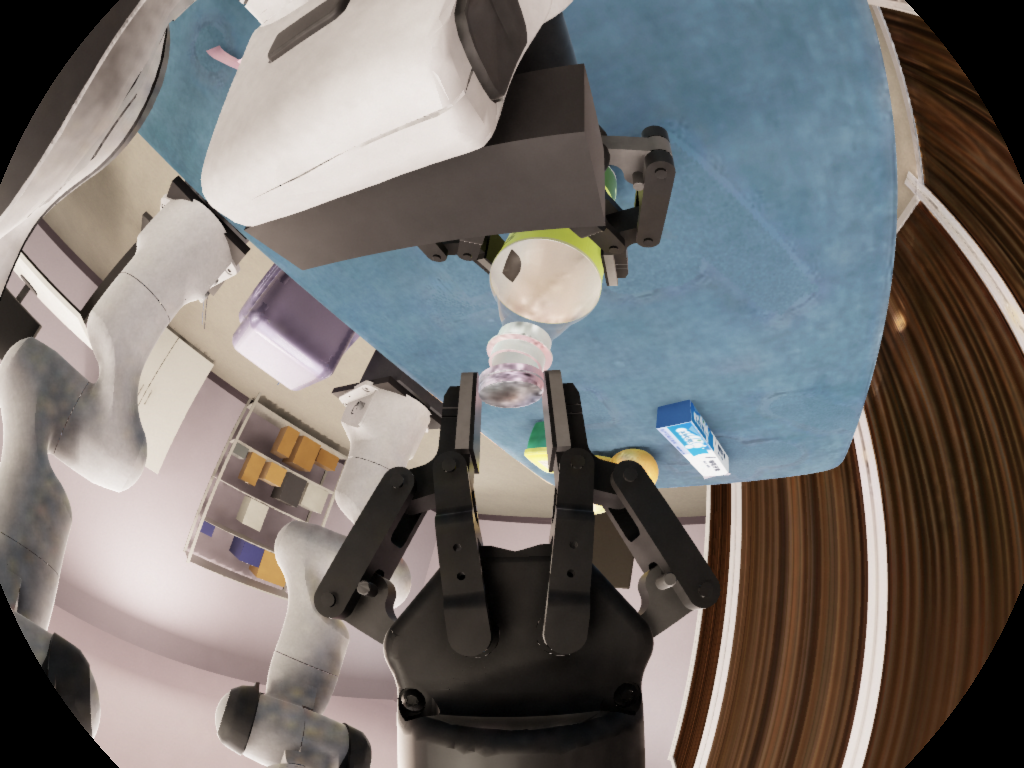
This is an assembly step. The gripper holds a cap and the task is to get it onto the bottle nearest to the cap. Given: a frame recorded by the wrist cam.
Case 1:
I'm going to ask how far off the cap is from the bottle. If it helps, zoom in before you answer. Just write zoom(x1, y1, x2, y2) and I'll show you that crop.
zoom(460, 300, 590, 430)
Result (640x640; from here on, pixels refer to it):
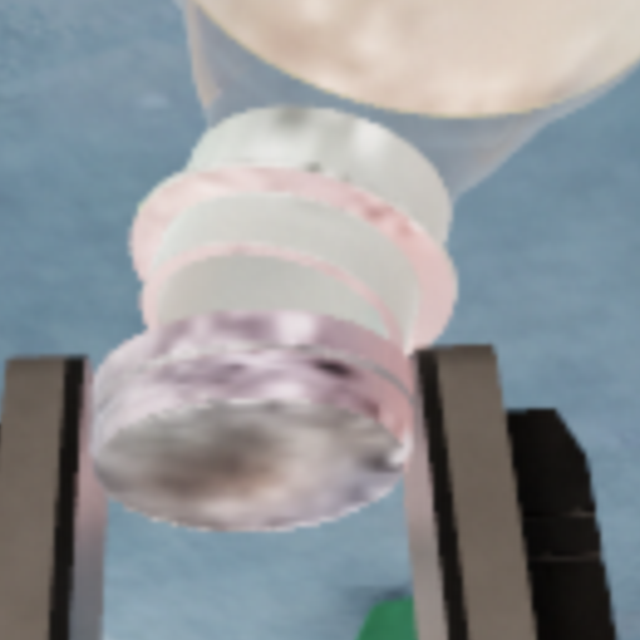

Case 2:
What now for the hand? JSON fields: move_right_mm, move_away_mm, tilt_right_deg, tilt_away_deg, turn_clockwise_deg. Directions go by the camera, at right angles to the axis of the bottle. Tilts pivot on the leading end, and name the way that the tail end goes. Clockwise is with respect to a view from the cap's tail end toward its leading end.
{"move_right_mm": 0.1, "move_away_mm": 3.9, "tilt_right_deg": -15, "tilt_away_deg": -3, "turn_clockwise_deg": 0}

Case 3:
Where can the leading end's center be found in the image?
(253, 388)

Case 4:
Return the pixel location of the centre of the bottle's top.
(270, 330)

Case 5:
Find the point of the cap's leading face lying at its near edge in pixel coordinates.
(278, 306)

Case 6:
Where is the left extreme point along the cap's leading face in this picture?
(91, 383)

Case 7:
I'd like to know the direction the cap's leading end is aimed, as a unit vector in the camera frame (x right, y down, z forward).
[-0.03, -0.89, 0.45]

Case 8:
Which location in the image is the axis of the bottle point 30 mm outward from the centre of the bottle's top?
(194, 618)

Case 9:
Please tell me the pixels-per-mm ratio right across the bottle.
10.9

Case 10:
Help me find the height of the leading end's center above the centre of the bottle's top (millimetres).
9.0 mm

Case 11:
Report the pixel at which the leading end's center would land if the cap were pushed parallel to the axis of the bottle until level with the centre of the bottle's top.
(275, 306)

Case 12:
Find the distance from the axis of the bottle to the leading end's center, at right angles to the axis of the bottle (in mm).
3.9 mm
